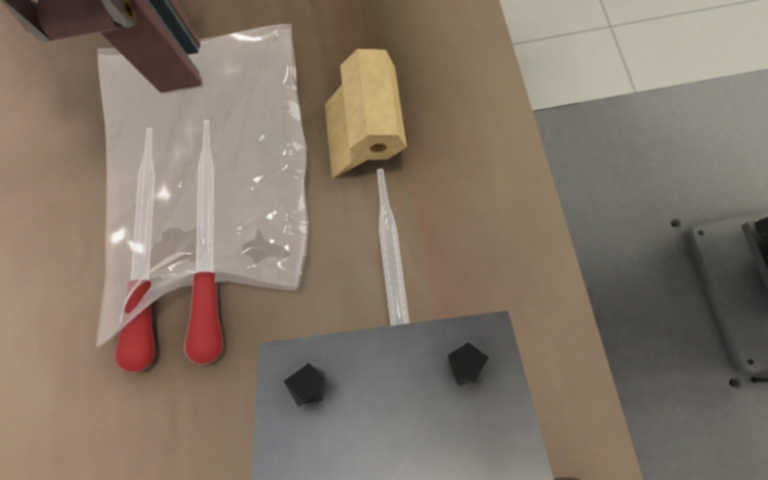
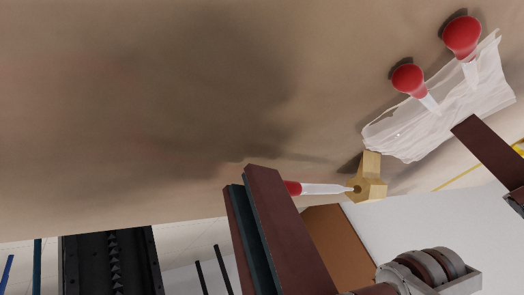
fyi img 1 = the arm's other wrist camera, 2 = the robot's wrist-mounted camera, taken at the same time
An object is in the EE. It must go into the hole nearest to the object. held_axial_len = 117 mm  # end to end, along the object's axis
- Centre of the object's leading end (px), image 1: (380, 170)
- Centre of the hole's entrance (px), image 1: (378, 148)
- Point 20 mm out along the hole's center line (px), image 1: (384, 191)
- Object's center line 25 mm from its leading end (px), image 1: (387, 226)
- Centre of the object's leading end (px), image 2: (352, 189)
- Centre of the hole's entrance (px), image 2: (357, 189)
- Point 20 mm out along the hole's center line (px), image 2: (346, 189)
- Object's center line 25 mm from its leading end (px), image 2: (338, 189)
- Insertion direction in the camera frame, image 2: [0.68, 0.11, 0.72]
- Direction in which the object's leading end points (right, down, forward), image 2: [0.68, 0.12, 0.72]
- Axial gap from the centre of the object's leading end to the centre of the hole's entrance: 10.3 mm
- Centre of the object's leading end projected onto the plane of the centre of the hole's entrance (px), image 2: (357, 189)
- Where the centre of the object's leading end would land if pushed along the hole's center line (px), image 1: (377, 148)

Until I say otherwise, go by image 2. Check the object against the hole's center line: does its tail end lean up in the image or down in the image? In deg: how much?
0°

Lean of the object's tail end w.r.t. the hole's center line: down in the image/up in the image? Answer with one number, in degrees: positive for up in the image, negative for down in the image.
0

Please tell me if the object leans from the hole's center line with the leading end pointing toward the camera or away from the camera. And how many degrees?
0°
